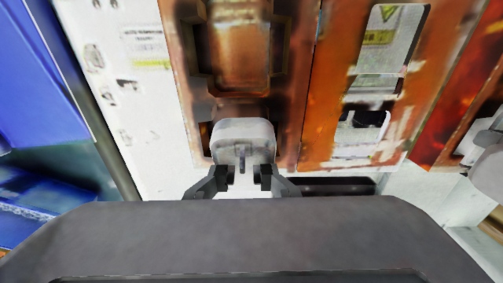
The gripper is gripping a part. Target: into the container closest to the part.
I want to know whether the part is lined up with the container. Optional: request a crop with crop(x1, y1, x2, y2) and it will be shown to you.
crop(150, 50, 330, 230)
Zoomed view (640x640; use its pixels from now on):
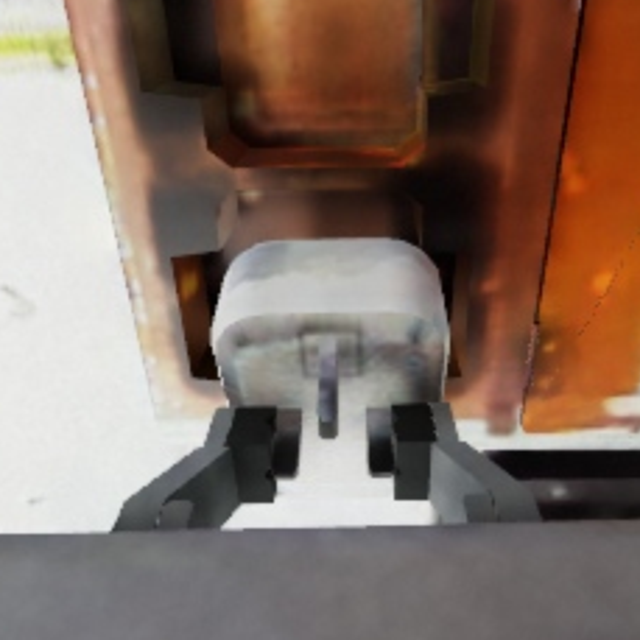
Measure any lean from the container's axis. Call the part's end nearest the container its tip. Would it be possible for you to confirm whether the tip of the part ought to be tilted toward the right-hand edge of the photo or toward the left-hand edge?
It ought to be tilted toward the right-hand edge.
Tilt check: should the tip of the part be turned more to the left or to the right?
right
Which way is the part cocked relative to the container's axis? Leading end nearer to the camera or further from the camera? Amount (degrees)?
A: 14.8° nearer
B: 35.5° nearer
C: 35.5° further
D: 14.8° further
A
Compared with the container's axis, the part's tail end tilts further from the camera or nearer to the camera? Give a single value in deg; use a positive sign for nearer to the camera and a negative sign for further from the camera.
-14.8
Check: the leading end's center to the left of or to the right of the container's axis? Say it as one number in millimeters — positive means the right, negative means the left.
5.1
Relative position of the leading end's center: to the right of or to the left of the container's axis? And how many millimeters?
5.1 mm right
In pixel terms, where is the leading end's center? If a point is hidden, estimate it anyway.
(336, 342)
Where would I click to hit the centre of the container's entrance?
(322, 320)
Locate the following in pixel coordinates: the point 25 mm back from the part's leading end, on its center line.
(335, 409)
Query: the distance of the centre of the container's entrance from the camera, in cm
18.5 cm
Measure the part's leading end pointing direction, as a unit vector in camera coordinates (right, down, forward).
[-0.02, -0.68, 0.73]
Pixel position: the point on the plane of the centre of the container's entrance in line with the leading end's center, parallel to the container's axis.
(339, 319)
